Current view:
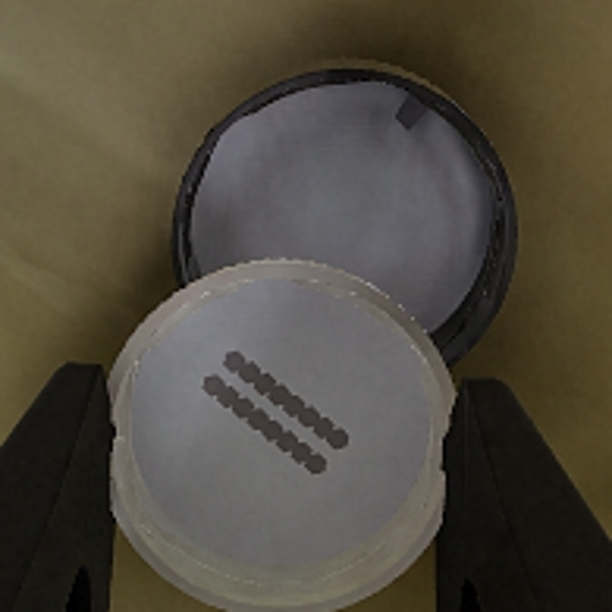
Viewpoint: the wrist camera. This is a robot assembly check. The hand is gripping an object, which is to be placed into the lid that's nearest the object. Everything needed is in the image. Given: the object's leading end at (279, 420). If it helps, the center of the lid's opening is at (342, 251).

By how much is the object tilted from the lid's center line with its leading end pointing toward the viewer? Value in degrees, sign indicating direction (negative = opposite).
-14.4

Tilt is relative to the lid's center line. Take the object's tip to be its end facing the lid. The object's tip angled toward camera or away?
away

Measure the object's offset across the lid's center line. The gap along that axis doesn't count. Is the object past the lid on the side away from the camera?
Yes

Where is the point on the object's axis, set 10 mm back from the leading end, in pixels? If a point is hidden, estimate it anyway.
(279, 445)

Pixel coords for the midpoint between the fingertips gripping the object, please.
(280, 413)

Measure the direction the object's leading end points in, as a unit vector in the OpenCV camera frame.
[0.02, -0.20, 0.98]

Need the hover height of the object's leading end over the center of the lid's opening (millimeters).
36.7 mm

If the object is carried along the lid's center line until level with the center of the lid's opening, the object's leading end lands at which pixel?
(288, 293)

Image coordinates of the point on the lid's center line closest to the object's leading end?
(354, 366)

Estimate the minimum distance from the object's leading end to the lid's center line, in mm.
8.8 mm
